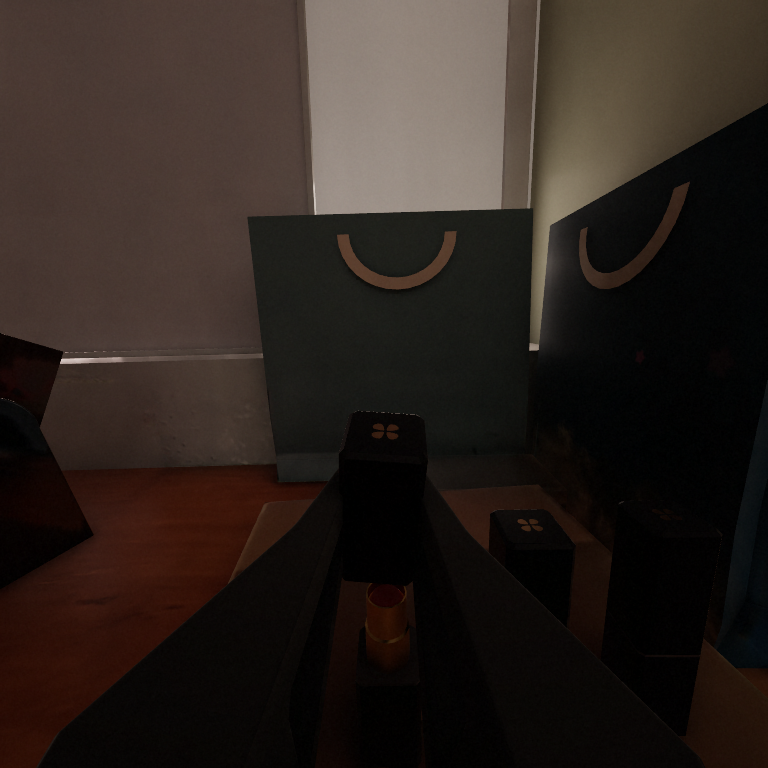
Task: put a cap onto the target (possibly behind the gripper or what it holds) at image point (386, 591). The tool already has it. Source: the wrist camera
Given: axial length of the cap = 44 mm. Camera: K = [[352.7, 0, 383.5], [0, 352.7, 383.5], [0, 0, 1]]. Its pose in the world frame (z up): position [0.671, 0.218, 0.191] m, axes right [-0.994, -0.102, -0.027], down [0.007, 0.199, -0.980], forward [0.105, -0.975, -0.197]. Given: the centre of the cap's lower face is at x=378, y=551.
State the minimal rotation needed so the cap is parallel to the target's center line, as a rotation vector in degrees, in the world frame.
[14, 6, 0]
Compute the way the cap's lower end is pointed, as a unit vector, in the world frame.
[0.10, -0.25, -0.96]
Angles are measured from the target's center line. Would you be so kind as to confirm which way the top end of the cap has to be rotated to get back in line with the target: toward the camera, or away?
Away
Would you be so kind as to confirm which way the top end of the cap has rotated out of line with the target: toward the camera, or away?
Toward
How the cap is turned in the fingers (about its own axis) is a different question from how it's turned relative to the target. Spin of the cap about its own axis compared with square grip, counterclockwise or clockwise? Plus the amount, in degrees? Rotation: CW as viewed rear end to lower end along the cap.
2° clockwise
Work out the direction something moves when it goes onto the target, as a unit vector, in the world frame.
[0.00, 0.00, -1.00]
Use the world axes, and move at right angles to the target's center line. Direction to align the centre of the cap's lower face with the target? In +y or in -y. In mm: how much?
3.3 mm -y
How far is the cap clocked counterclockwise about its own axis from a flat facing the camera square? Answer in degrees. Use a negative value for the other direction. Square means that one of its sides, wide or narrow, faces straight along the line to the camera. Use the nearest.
-1
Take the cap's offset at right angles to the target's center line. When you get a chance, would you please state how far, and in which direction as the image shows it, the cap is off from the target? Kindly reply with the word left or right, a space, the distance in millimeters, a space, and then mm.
left 2.1 mm
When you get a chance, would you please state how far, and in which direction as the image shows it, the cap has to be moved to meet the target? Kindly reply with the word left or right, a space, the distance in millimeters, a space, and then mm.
right 2.1 mm
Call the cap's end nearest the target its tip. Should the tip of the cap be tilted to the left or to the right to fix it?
The tip should be tilted to the right.
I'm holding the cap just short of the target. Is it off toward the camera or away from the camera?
It's off toward the camera.
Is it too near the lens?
Yes
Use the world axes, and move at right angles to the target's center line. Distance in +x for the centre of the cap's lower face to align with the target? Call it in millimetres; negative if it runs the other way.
-1.6
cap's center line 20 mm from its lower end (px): x=381, y=502
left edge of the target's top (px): x=365, y=592
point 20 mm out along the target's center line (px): x=384, y=536
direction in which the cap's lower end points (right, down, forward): [-0.05, 0.89, 0.44]
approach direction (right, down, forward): [0.03, 0.98, 0.20]
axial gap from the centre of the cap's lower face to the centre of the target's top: 17.3 mm
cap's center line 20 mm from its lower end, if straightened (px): x=376, y=491
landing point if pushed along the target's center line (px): x=380, y=599
